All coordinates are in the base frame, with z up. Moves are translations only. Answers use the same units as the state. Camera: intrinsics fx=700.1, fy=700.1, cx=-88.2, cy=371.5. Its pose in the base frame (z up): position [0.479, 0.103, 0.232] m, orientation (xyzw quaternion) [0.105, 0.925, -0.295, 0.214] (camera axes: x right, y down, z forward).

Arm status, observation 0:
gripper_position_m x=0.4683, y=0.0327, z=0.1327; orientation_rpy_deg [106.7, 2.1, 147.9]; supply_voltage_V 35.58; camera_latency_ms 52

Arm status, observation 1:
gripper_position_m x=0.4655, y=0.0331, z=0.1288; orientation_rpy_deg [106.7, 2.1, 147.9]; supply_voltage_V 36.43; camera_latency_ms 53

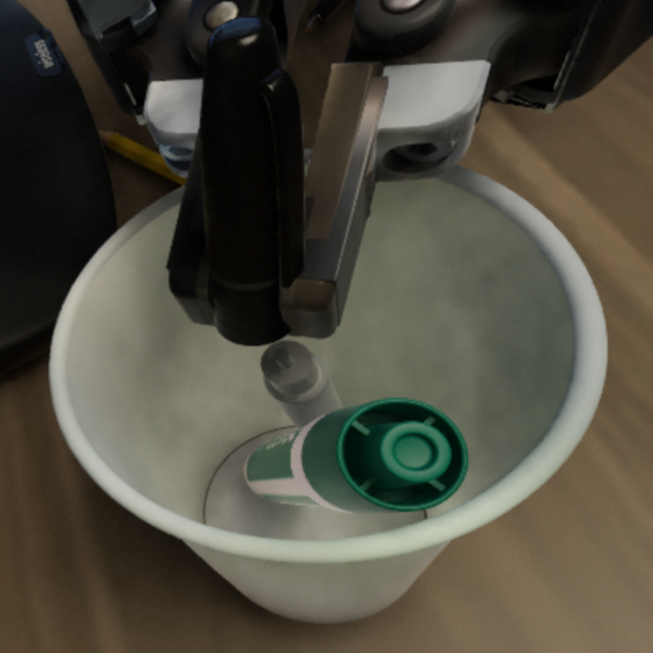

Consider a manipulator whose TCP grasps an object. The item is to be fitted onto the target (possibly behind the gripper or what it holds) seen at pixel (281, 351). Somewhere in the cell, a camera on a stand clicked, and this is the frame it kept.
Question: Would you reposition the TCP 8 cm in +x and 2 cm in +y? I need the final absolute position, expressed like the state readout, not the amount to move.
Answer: x=0.5455, y=0.0531, z=0.1288
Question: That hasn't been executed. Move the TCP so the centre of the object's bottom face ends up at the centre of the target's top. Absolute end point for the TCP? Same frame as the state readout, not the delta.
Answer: x=0.4612, y=0.0289, z=0.1089
